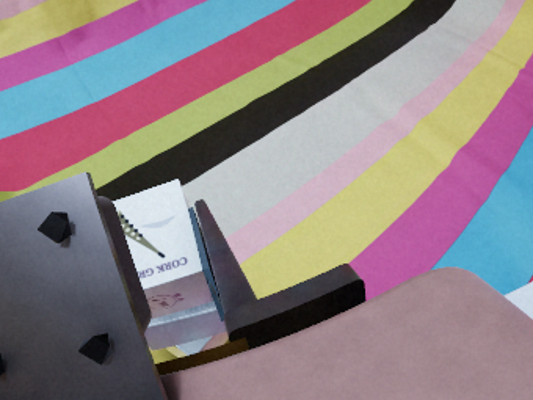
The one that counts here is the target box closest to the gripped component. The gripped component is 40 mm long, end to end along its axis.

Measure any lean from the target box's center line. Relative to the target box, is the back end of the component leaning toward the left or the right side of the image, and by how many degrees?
Toward the left side, 6 degrees

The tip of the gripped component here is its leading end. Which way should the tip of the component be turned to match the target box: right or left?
Left

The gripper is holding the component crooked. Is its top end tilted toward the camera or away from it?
toward

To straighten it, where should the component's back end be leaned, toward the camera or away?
It should be leaned away from the camera.

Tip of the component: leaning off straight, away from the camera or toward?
Away
